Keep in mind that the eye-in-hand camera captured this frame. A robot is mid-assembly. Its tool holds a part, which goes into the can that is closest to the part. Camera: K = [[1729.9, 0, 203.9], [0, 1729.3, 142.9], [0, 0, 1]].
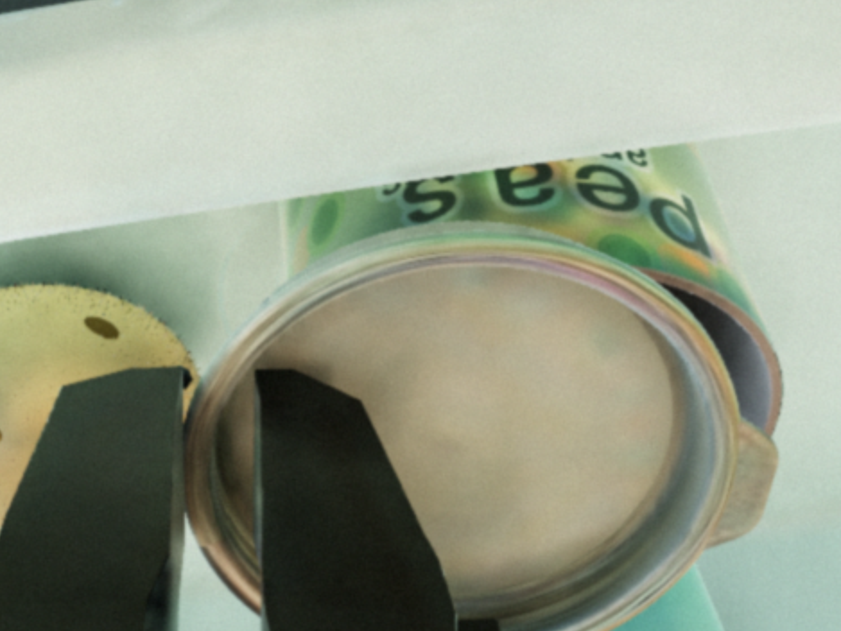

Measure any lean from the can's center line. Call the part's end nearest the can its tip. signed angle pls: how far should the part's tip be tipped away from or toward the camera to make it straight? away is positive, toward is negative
-12.1°
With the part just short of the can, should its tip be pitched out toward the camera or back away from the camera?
Out toward the camera
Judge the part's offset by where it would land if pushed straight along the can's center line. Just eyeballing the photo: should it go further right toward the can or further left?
It should go further right.
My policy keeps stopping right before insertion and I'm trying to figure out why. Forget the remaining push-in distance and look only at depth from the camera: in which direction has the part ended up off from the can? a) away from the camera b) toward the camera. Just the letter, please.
b
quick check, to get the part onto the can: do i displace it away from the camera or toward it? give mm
away from the camera, 19 mm
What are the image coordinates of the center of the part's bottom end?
(449, 424)
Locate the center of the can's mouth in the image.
(541, 431)
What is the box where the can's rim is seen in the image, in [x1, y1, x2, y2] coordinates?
[317, 275, 771, 563]
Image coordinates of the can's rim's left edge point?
(318, 471)
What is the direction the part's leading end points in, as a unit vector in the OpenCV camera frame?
[0.00, -0.50, 0.87]
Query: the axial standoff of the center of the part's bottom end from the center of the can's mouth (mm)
11
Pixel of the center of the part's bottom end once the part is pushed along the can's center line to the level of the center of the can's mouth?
(437, 355)
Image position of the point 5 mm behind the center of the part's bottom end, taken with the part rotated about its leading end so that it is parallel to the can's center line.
(455, 457)
